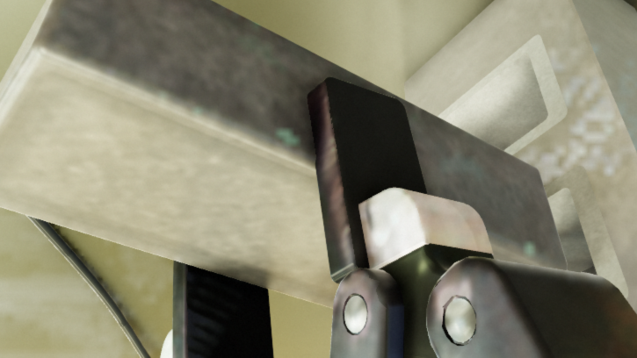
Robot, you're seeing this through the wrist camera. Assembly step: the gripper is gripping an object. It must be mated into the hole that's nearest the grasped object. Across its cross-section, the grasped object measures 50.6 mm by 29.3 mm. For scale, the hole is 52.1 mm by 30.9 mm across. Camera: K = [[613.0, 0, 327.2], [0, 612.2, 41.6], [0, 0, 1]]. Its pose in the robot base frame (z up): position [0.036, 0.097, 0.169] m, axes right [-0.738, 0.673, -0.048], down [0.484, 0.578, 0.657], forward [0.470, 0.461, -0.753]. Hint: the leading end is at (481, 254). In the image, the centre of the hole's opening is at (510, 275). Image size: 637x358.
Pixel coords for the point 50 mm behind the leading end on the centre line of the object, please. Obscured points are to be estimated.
(334, 195)
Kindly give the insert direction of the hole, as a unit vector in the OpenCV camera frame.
[0.83, 0.44, 0.33]
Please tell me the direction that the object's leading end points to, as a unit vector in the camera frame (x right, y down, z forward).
[0.80, 0.43, 0.43]
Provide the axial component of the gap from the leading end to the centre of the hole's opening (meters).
0.012 m
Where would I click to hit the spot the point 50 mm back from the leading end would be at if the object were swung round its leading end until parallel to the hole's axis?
(327, 187)
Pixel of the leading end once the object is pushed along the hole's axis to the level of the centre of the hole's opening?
(513, 268)
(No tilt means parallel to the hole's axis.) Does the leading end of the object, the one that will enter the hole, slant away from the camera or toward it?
away
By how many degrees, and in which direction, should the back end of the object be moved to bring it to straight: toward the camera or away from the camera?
6°, away from the camera
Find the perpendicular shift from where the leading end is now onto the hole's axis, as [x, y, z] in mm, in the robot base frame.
[1.3, 0.3, 1.6]
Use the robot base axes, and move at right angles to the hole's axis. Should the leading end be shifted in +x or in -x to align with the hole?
+x
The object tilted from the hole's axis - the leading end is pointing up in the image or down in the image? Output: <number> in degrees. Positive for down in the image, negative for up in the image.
-1
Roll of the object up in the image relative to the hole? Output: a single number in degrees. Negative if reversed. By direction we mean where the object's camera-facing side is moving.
-1
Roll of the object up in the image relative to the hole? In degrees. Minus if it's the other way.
-1
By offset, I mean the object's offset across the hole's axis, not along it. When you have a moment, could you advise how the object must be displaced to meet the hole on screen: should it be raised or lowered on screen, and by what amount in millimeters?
Lowered, 2 mm
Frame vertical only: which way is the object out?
Toward the top
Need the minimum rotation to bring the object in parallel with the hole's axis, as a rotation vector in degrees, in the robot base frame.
[4, 1, 3]
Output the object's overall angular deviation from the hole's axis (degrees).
6 degrees
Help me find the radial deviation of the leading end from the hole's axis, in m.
0.002 m
